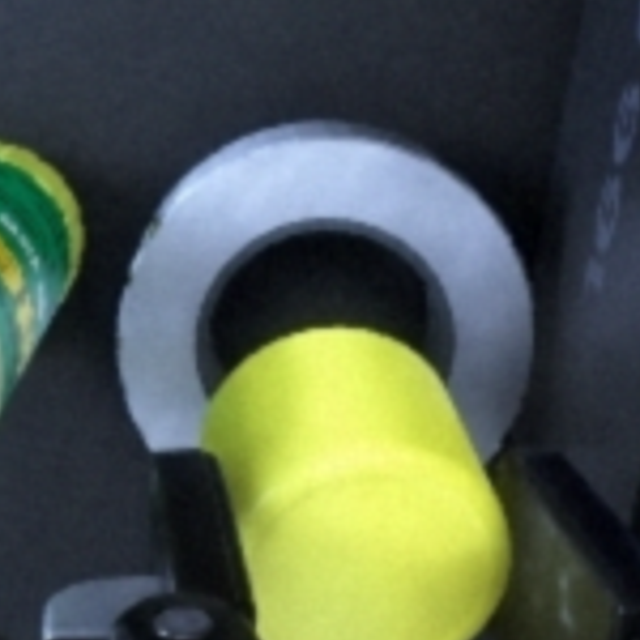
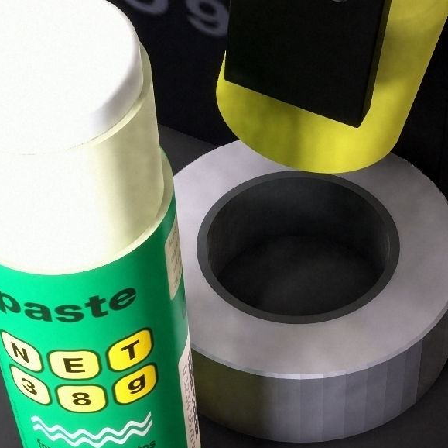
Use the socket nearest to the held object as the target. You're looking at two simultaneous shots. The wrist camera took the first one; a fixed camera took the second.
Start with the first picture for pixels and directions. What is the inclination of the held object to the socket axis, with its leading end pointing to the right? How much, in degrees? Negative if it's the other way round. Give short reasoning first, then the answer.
Leading end at (326, 441)
20 mm back along its center line: (354, 529)
If it were straight, that would be at (335, 495)
The difference has a component of 21.3 px to the right
At about 9.22 px/mm, that's 21.3 / 9.22 = 2.3 mm
Its rear end leans asin(2.3 / 20) = 7° that way, so its leading end points to the left
=> -7
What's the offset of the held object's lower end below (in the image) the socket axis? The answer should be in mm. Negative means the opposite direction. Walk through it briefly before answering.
Leading end at (326, 441), socket at (323, 345)
Gap along the axis ≈ 37.9 mm
Pushed straight in, it lands at (313, 363)
Its miss has a component of 18.1 px toward the bottom of the picture
Scale that way ≈ 6.68 px/mm
Offset = 18.1 / 6.68 = 2.7 mm
=> 2.7
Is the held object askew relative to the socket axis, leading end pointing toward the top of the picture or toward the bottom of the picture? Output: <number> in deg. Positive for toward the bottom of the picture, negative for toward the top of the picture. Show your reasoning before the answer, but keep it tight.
Leading end at (326, 441)
20 mm back along its center line: (354, 529)
If it were straight, that would be at (335, 495)
The difference has a component of 34.6 px toward the bottom of the picture
At about 8.54 px/mm, that's 34.6 / 8.54 = 4.1 mm
Its rear end leans asin(4.1 / 20) = 12° that way, so its leading end points toward the top of the picture
=> -12
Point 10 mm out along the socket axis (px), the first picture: (326, 362)
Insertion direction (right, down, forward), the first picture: [0.12, -0.29, 0.95]
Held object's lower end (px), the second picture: (308, 105)
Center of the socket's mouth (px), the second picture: (296, 243)
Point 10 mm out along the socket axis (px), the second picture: (296, 208)
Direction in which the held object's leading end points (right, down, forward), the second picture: [-0.10, 0.64, 0.76]
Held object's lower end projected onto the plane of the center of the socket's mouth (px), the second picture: (307, 253)
